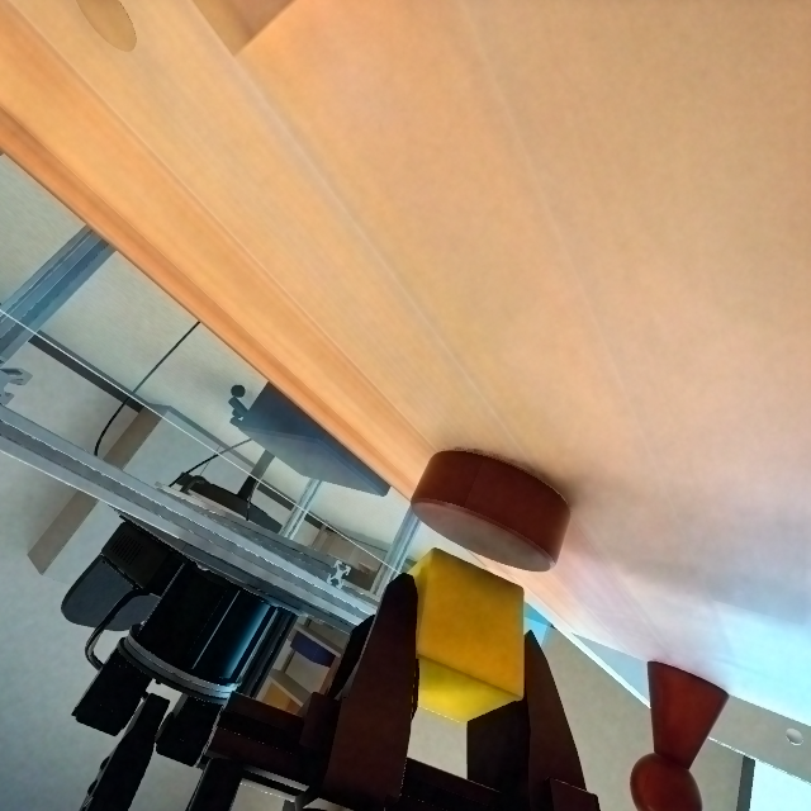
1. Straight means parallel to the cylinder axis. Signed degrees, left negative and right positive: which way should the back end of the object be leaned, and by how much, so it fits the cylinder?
-13°

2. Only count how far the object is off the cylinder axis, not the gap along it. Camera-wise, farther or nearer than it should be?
Farther

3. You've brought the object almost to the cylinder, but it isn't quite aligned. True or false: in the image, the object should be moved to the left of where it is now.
False

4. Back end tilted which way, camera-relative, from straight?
Toward the camera.

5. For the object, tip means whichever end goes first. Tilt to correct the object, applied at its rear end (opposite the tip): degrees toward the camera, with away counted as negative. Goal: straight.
-24°

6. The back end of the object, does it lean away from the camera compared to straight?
No
